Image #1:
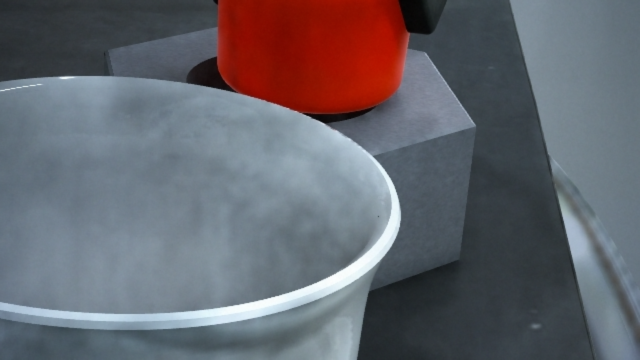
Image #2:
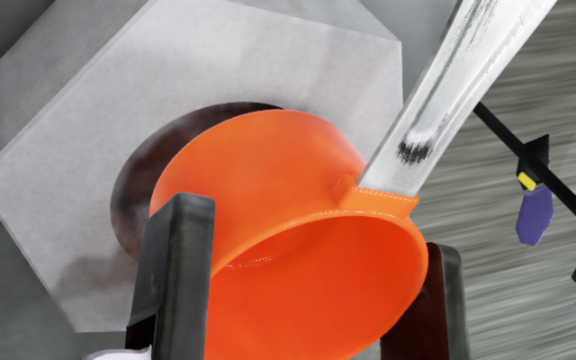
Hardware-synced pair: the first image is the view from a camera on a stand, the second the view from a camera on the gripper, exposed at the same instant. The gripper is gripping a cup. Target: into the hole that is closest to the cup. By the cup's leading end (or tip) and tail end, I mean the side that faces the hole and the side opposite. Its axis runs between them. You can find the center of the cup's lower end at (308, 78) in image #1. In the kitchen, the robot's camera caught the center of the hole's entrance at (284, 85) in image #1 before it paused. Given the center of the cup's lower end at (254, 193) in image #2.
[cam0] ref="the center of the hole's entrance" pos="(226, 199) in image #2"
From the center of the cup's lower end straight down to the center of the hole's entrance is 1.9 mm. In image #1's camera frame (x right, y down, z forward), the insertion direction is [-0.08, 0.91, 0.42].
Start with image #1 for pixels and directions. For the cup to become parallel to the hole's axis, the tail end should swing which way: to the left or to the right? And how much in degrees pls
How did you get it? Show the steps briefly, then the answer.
Leading end at (308, 78)
20 mm back along its center line: (315, 10)
If it were straight, that would be at (314, 8)
The difference has a component of 0.7 px to the right
At about 3.71 px/mm, that's 0.7 / 3.71 = 0.2 mm
Its tail end leans asin(0.2 / 20) = 1° that way, so its leading end points to the left
Answer: Left, 1°

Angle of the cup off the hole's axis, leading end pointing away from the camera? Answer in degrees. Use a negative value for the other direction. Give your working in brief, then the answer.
Leading end at (308, 78)
20 mm back along its center line: (315, 10)
If it were straight, that would be at (314, 8)
The difference has a component of 1.2 px nearer to the camera
At about 1.21 px/mm, that's 1.2 / 1.21 = 1.0 mm
Its tail end leans asin(1.0 / 20) = 3° that way, so its leading end points further from the camera
Answer: 3

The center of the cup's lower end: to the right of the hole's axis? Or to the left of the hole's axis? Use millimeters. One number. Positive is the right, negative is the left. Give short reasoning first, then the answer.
Leading end at (308, 78), hole at (284, 85)
Gap along the axis ≈ 1.9 mm
Pushed straight in, it lands at (308, 84)
Its miss has a component of 23.3 px to the right
Scale that way ≈ 3.65 px/mm
Offset = 23.3 / 3.65 = 6.4 mm
Answer: 6.4

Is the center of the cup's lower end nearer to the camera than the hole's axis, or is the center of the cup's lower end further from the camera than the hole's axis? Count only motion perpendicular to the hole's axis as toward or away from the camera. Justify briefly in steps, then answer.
Image #1: leading end at (308, 78), hole at (284, 85)
Image #2: leading end at (254, 193), hole at (226, 199)
Let g be the gap along the axis, d the offset away from image #1's camera, and s the offset to the right in image #1
s ≈ 6.4 mm
In image #1 it looks 2.6 mm out along the axis: 0.93 g + 0.37 d = 2.6
In image #2 it looks 1.1 mm out along the axis: 0.68 g - 0.7 d + 0.21 s = 1.1
Solving: g = 1.9 mm, d = 2.2 mm
Answer: Further

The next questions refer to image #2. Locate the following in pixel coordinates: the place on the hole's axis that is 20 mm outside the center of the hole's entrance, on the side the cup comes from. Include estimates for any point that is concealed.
(250, 258)

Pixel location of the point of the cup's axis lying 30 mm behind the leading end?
(298, 289)

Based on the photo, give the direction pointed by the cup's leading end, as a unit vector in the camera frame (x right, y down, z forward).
[-0.34, -0.64, 0.69]

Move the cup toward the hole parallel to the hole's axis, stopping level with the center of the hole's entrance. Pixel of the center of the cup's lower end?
(252, 188)
